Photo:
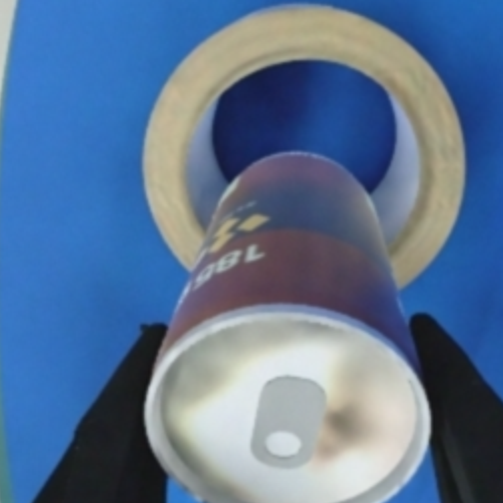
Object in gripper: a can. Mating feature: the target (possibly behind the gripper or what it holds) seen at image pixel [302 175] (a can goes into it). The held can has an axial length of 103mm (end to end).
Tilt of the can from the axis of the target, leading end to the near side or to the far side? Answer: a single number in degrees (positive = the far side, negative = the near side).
1
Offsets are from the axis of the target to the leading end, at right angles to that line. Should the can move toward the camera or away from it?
toward
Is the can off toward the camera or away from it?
away
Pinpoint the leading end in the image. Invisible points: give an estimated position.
(296, 226)
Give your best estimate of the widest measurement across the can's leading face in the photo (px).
153 px
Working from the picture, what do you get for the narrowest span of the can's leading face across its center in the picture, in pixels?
142 px
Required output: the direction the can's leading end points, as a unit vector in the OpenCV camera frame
[-0.09, -0.30, 0.95]
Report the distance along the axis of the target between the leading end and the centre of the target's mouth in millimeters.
4.3 mm
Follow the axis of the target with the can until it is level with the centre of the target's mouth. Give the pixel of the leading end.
(296, 221)
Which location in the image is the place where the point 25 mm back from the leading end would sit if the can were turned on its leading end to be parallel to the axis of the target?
(295, 259)
